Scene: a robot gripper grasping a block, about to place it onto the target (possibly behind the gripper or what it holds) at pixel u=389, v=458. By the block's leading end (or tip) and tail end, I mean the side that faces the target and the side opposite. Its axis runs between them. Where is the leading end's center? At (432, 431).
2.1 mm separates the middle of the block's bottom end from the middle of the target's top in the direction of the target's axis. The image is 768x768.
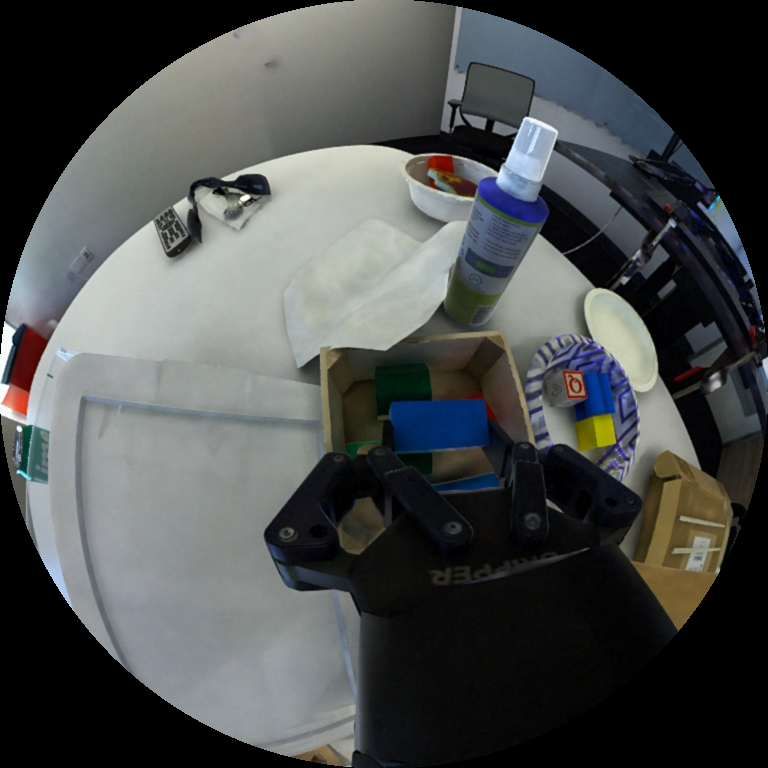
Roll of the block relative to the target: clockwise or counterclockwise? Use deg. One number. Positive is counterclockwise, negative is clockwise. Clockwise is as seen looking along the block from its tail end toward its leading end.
-3

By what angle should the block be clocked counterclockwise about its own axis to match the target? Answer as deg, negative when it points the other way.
3

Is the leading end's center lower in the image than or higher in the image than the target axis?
higher

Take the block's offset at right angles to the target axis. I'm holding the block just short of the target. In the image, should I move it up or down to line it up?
down

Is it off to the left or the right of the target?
right

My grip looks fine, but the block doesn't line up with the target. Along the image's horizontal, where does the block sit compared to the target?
To the right of it.

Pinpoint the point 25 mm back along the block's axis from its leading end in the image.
(440, 425)

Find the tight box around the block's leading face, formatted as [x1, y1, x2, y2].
[388, 409, 473, 454]

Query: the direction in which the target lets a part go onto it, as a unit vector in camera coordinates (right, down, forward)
[-0.01, 0.34, 0.94]

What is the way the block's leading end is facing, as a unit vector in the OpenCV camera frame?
[-0.03, 0.32, 0.95]

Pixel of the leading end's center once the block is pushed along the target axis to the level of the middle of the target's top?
(431, 431)

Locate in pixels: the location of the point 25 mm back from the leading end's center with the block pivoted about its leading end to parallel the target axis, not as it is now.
(439, 424)
